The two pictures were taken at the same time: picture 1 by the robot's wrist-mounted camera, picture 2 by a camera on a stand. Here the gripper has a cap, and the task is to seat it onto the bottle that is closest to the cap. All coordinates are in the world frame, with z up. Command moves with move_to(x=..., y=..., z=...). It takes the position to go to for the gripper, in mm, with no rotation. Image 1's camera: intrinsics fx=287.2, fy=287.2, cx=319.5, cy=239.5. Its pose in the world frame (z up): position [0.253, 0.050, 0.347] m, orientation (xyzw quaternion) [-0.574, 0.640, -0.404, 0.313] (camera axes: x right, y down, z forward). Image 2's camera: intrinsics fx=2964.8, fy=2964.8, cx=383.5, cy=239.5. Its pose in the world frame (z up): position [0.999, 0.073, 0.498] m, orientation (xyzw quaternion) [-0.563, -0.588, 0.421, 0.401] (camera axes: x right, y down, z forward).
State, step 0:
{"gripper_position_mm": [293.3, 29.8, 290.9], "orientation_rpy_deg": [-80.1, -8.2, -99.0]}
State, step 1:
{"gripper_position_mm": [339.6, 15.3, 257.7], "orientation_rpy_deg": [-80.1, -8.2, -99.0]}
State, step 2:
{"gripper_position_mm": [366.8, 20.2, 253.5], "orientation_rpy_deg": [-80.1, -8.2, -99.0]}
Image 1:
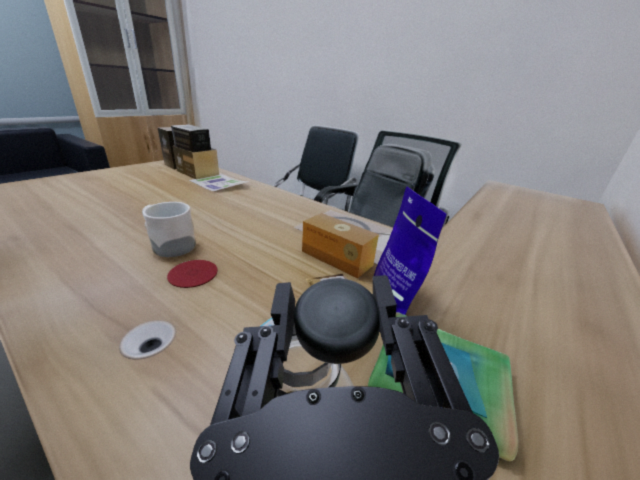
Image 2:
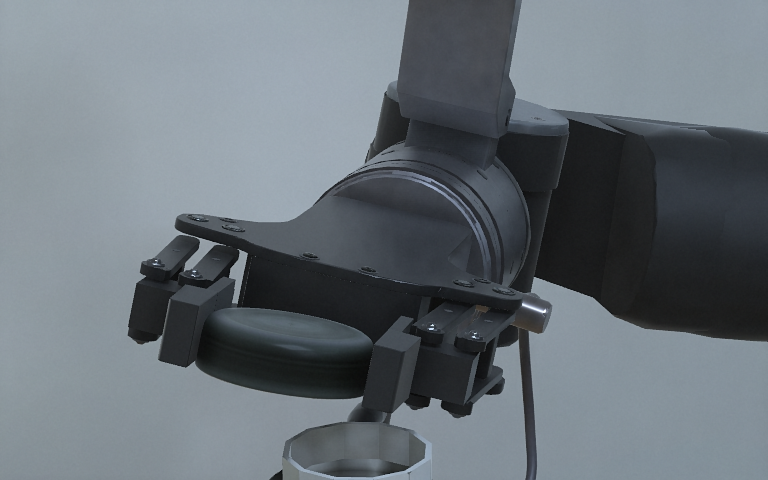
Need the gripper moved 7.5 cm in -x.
move_to(x=291.8, y=20.2, z=253.5)
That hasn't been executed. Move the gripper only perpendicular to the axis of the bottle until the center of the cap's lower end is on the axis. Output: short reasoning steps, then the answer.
Now at [366.8, 20.2, 253.5]
Move by [2.9, 17.7, 0.0]
x: 366.8 + 2.9 = 369.7
y: 20.2 + 17.7 = 37.9
z: 253.5 + 0.0 = 253.5
Answer: move_to(x=369.7, y=37.9, z=253.5)
